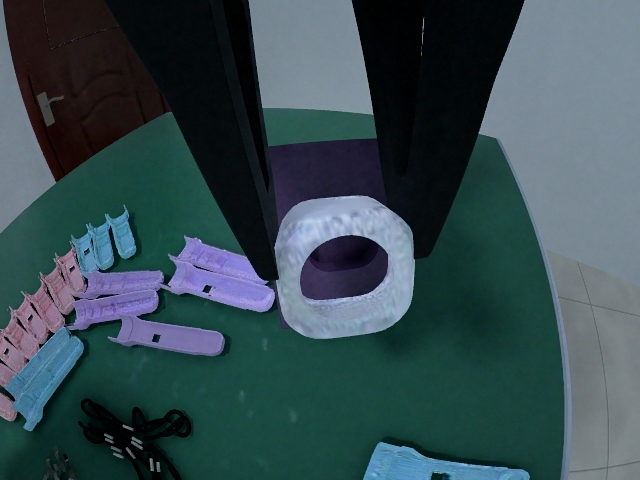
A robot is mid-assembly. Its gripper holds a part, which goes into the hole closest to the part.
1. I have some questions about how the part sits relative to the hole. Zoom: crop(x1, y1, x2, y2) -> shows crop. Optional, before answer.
crop(160, 90, 430, 360)
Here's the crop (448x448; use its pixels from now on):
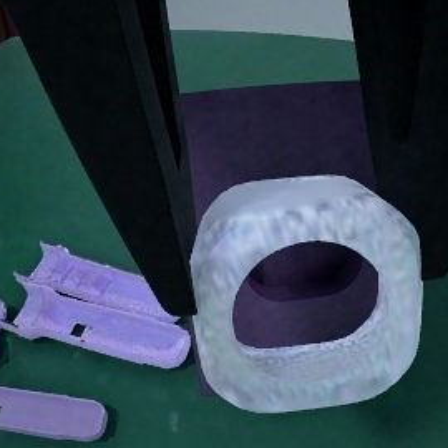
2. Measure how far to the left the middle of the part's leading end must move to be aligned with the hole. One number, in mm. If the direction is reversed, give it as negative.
-10
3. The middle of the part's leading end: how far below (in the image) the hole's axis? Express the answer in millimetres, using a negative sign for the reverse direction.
-8
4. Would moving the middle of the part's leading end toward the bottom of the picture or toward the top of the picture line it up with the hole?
Down
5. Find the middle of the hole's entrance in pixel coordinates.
(303, 241)
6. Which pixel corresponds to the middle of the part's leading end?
(295, 270)
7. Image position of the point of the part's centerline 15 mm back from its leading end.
(312, 318)
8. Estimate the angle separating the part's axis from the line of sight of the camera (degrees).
22 degrees
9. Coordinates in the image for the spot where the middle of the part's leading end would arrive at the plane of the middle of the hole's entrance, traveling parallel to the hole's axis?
(260, 208)
